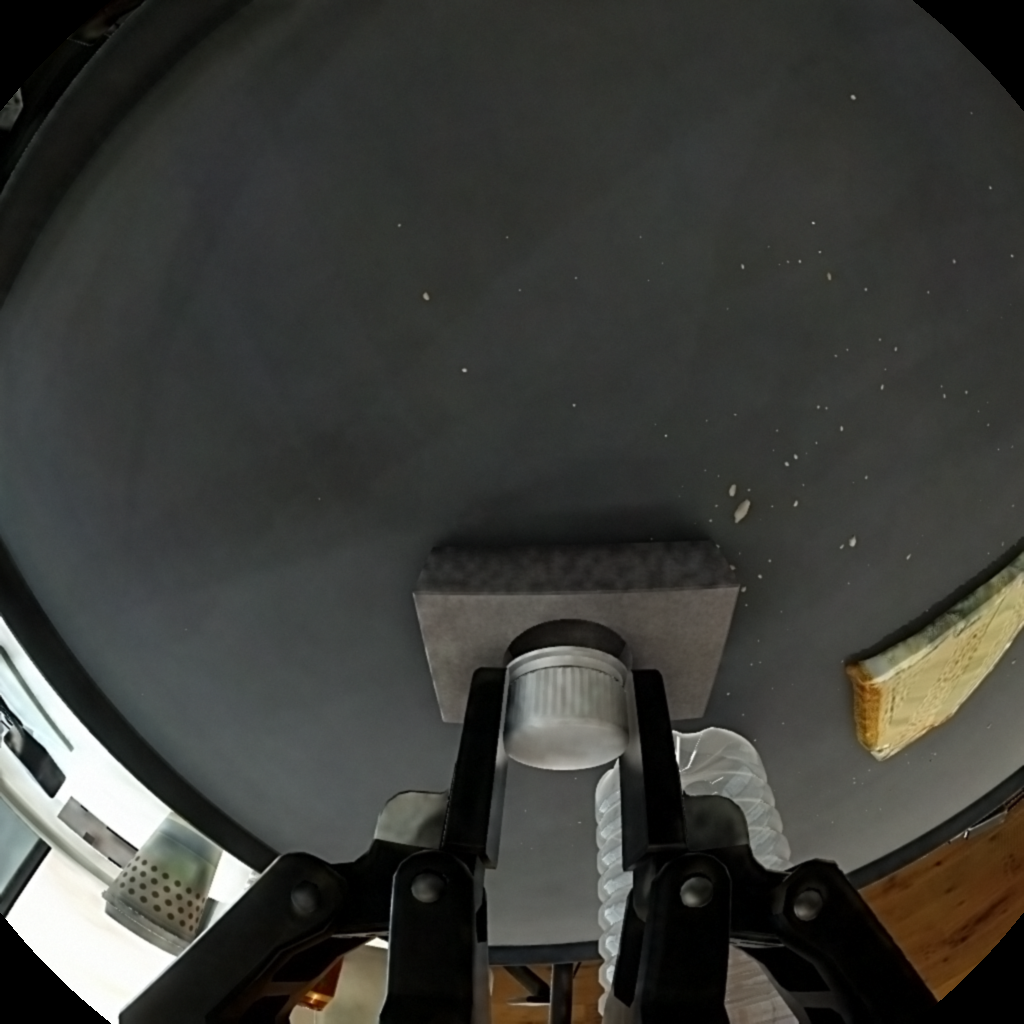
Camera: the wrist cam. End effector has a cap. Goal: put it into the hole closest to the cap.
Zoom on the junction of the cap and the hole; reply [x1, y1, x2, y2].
[440, 540, 710, 810]
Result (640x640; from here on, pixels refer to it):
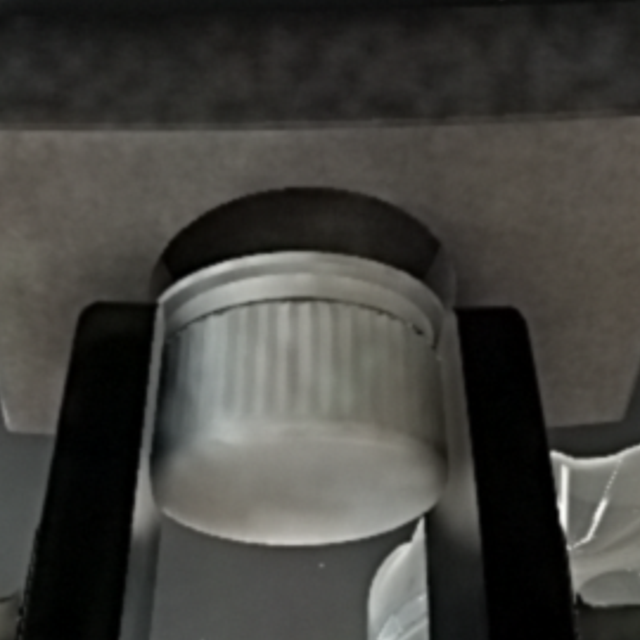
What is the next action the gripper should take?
Swing the cap's back end 12° towards the camera, pivoting on its leading end. Shift the cap 0.5 mm right and 0.6 mm towards the camera. Then slide it straight in.
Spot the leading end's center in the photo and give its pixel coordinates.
[297, 333]
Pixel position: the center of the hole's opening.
[302, 306]
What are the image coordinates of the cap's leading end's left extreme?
[147, 333]
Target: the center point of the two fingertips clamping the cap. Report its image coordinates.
[296, 356]
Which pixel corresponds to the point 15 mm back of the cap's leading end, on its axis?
[295, 483]
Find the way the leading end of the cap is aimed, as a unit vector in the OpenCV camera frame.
[0.08, -0.60, 0.80]
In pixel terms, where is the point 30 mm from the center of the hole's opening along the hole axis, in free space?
[306, 584]
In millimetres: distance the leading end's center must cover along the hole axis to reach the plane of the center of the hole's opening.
3.0 mm
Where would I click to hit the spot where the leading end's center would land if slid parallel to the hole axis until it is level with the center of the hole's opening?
[296, 310]
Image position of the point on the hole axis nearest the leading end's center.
[302, 329]
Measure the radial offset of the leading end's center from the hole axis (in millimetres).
0.8 mm
